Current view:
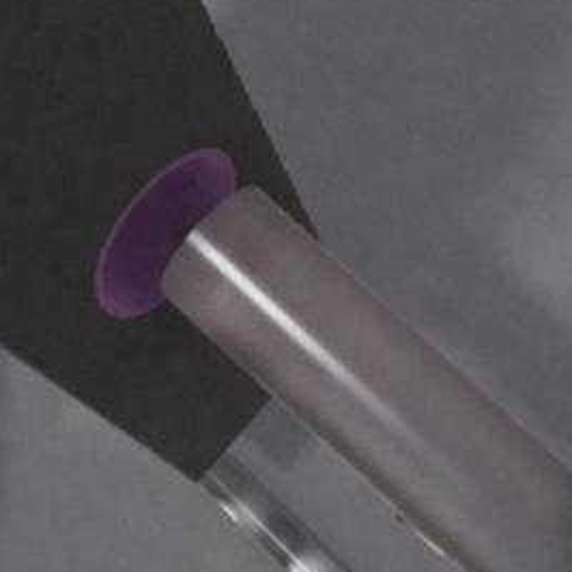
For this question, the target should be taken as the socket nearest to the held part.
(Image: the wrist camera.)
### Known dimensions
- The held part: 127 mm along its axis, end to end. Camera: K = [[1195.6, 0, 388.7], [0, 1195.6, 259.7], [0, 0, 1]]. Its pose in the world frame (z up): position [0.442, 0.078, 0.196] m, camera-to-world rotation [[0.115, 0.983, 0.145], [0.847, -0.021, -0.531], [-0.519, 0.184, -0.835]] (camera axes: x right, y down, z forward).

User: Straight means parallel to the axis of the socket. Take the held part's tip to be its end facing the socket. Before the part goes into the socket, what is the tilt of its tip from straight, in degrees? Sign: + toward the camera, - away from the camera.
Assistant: +11.0°
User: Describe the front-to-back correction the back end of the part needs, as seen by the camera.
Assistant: Leaning toward the camera
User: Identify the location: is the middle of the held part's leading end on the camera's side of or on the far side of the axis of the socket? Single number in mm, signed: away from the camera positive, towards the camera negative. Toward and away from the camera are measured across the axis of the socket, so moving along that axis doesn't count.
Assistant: 2.7
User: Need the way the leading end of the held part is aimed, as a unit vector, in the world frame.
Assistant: [-0.70, -0.70, 0.13]
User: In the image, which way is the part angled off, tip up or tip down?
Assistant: Tip up
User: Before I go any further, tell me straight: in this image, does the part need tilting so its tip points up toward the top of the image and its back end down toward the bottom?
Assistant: No
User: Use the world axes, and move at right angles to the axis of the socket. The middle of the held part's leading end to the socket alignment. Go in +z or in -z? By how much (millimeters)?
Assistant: +z, 3.9 mm
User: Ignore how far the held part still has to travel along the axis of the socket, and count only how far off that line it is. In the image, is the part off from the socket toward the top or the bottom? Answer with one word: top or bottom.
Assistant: top
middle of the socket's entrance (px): (169, 235)
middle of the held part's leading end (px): (203, 235)
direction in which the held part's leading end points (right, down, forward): [-0.74, -0.65, 0.16]
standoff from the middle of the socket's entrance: 2.7 mm
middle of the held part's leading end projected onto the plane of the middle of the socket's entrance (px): (190, 224)
